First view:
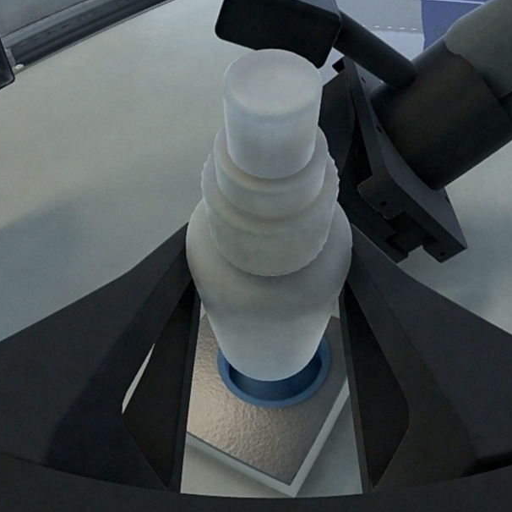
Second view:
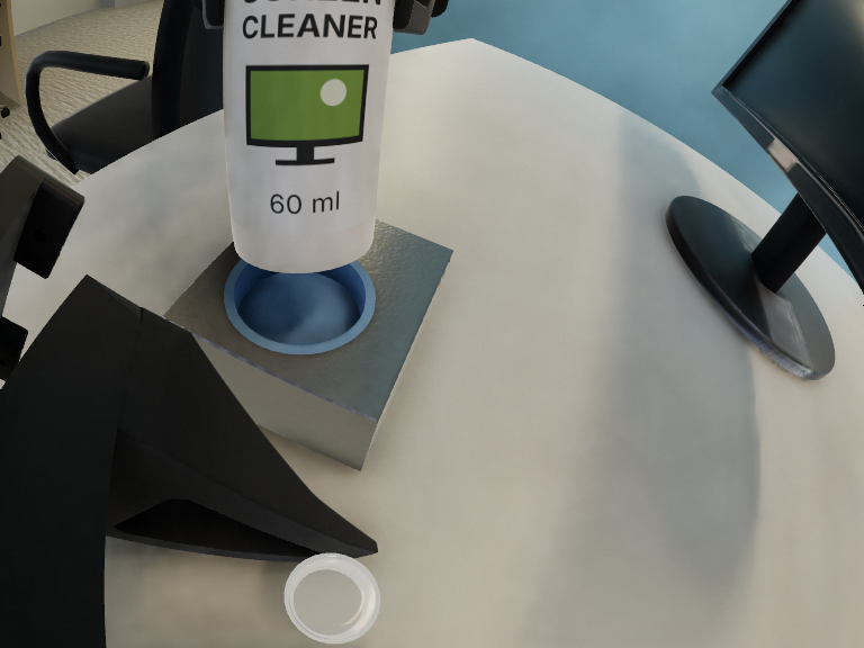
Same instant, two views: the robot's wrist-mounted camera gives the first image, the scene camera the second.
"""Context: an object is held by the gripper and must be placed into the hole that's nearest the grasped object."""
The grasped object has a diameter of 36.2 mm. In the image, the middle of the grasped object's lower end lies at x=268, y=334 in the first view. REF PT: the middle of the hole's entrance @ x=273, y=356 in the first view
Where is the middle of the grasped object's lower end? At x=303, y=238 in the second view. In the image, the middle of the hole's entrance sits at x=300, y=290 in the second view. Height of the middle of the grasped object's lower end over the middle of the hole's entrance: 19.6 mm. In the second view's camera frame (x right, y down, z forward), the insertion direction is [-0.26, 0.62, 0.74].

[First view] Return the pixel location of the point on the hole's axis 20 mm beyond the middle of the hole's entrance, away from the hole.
x=268, y=333
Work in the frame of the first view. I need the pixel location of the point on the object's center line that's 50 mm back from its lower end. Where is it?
x=268, y=285
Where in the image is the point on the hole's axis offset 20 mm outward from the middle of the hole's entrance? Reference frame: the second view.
x=303, y=237
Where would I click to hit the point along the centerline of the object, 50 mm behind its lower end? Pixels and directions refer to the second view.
x=307, y=35
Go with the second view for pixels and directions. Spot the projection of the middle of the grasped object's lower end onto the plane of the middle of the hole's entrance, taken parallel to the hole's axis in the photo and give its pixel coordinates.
x=300, y=290
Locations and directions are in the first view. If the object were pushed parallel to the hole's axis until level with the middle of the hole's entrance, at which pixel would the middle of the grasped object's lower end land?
x=272, y=356
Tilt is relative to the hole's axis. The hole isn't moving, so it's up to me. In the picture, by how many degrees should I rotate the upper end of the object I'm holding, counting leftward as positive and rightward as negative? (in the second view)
-5°
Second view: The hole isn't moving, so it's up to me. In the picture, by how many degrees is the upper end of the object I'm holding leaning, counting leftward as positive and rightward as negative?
5°
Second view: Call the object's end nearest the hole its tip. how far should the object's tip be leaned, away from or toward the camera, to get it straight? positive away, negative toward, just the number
+13°
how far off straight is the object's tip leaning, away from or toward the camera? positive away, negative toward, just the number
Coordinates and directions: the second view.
-13°
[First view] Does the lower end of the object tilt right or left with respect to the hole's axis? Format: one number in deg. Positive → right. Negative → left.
-3
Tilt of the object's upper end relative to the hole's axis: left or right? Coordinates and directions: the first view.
Right
